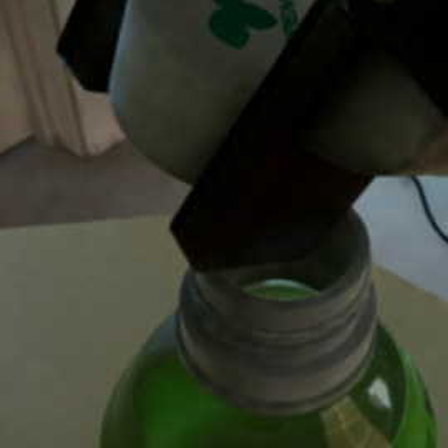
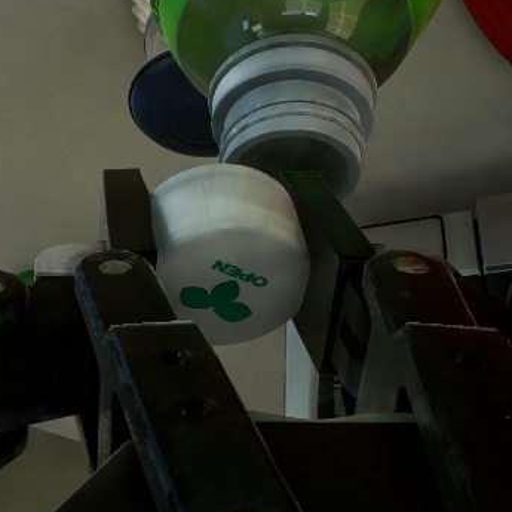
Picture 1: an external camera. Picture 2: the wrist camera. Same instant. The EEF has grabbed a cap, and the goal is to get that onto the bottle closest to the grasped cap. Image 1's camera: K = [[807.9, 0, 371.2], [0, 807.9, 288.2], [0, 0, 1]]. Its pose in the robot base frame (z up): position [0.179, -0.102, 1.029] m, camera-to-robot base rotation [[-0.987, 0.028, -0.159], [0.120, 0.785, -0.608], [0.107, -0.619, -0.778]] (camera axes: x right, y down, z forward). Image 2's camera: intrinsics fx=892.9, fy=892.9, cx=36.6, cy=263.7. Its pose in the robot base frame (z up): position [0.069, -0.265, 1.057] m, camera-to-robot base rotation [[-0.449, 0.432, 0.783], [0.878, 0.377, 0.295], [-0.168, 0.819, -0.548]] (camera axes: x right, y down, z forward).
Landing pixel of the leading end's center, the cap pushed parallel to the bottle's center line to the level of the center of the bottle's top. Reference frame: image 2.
(216, 174)
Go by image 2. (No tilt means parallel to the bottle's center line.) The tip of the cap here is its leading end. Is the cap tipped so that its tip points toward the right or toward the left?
Its tip points toward the left.
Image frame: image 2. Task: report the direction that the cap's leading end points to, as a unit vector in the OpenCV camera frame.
[0.01, -0.67, 0.74]
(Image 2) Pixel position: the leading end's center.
(212, 226)
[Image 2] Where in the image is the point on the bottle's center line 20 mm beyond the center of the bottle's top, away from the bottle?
(288, 262)
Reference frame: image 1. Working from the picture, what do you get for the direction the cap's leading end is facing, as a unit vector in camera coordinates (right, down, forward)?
[-0.39, 0.58, 0.71]
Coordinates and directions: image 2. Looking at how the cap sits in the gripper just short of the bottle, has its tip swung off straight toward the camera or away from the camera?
Its tip has swung 13° away from the camera.
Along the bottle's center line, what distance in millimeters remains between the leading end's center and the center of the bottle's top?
12.7 mm
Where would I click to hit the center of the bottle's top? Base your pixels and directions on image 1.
(282, 239)
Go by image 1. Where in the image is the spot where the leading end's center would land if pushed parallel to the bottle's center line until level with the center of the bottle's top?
(223, 186)
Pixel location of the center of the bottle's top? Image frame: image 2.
(290, 175)
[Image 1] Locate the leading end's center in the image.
(220, 119)
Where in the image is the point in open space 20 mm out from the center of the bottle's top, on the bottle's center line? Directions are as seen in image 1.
(286, 131)
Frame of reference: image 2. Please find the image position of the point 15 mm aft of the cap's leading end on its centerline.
(224, 281)
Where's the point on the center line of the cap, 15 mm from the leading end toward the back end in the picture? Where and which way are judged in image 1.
(251, 31)
